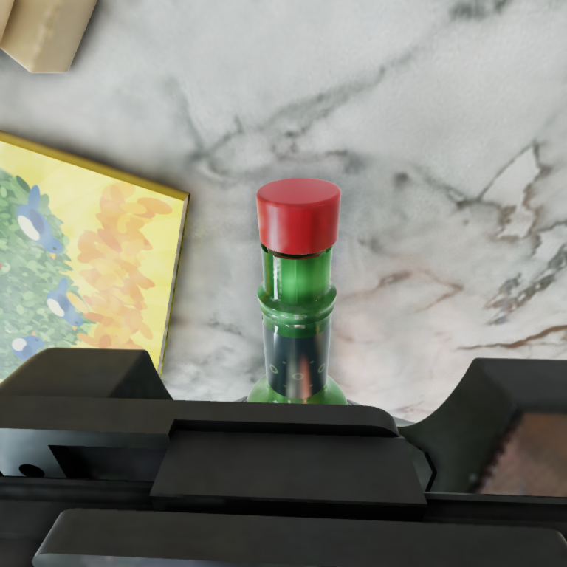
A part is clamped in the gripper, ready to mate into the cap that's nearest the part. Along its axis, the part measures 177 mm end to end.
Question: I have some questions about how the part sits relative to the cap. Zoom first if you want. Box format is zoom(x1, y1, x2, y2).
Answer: zoom(190, 180, 440, 430)
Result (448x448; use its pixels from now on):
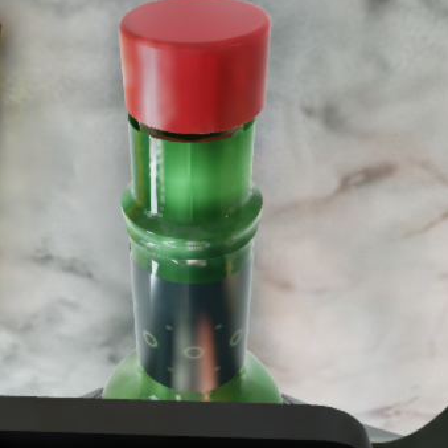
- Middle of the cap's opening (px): x=194, y=99
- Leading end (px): x=191, y=114
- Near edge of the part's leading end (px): x=191, y=142
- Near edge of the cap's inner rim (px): x=195, y=132
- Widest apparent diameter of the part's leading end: 127 px
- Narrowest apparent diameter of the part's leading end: 52 px
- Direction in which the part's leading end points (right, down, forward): [-0.02, -0.85, -0.52]
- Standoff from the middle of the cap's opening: 3.9 mm
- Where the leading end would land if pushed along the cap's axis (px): x=191, y=93
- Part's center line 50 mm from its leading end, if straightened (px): x=193, y=308
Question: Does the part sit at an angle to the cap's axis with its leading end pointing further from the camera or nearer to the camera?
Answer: Further
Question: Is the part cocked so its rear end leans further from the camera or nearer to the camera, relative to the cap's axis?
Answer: Nearer
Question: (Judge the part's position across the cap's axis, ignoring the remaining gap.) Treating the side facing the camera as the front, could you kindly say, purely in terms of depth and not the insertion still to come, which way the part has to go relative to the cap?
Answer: Toward the front
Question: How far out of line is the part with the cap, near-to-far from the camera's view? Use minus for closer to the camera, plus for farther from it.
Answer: +2.1 mm
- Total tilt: 4.3 deg
